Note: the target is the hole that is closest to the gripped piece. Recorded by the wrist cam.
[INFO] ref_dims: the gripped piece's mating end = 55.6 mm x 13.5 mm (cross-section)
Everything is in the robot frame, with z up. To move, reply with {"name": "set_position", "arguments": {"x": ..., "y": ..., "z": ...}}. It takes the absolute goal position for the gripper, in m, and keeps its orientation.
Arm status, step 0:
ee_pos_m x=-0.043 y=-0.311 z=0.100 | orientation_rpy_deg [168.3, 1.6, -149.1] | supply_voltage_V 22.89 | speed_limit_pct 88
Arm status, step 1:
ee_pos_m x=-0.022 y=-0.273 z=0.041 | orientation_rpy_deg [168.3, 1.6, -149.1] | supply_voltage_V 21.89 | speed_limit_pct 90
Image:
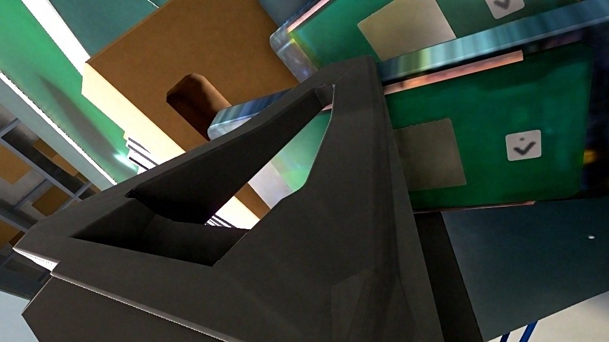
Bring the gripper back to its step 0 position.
{"name": "set_position", "arguments": {"x": -0.043, "y": -0.311, "z": 0.100}}

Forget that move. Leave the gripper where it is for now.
{"name": "set_position", "arguments": {"x": -0.022, "y": -0.273, "z": 0.041}}
